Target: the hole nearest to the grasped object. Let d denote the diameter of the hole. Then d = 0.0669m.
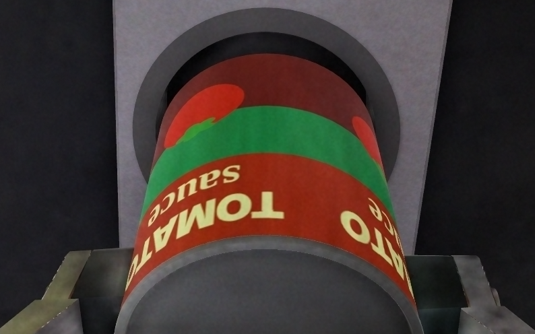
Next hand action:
Swing the grasped object's back end 8 degrees toward the viewer, pivoting on its leading end. Then guide it straight in.
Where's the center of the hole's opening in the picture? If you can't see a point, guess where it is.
(264,137)
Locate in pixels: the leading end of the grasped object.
(265,149)
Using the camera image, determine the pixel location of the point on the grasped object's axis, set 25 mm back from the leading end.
(266,200)
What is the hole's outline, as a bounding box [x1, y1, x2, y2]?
[155, 31, 375, 232]
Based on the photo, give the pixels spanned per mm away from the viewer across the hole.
3.0
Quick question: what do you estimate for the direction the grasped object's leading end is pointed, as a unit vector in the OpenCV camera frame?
[0.07, -0.51, 0.86]
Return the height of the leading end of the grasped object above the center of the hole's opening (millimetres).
8.4
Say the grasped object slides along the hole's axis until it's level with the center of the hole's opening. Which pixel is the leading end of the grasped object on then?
(266,137)
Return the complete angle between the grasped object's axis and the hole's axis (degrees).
8
